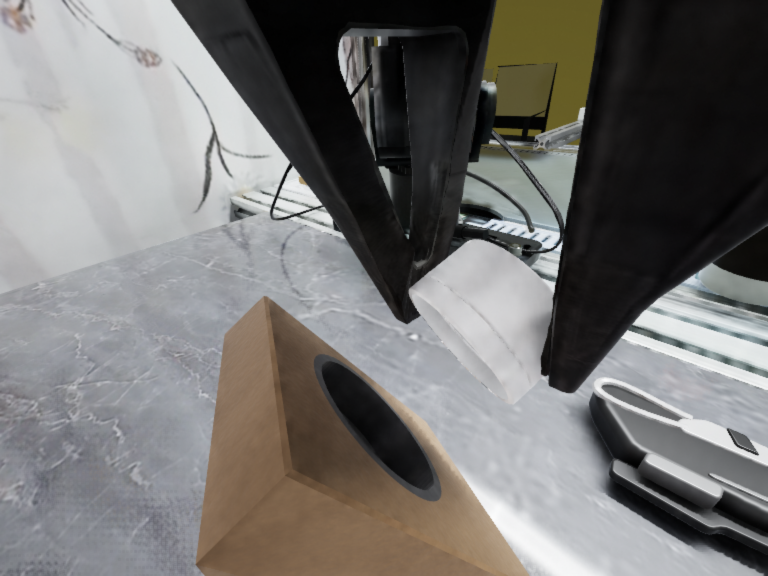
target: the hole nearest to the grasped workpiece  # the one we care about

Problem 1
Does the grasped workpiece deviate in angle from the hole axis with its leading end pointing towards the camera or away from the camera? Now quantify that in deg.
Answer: towards, 5.3°
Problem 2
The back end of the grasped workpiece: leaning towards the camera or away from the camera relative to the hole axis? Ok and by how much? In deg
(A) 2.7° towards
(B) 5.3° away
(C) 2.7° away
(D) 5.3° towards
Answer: B
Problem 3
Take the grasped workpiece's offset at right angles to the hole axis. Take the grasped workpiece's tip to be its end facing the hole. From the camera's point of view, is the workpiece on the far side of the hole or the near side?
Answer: The near side
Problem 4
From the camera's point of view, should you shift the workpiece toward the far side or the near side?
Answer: The far side
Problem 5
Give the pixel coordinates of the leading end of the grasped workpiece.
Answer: (456, 345)
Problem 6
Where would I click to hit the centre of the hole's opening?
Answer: (377, 418)
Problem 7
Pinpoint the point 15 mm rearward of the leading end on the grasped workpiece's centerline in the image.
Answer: (507, 299)
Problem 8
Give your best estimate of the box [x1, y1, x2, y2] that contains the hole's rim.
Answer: [321, 361, 433, 490]
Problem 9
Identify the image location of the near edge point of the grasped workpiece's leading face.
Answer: (465, 337)
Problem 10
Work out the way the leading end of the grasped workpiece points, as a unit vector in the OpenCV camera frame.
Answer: [-0.76, 0.64, -0.09]
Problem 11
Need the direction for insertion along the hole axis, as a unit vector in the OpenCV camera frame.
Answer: [-0.71, 0.70, -0.02]
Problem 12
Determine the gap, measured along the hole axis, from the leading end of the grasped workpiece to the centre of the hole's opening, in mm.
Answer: 23 mm
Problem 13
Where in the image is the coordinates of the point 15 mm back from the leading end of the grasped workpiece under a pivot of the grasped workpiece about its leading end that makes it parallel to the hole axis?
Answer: (506, 295)
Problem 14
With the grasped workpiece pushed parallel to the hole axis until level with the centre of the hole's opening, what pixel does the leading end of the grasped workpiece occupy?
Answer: (378, 423)
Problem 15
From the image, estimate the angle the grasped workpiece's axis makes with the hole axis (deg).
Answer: 6.3°
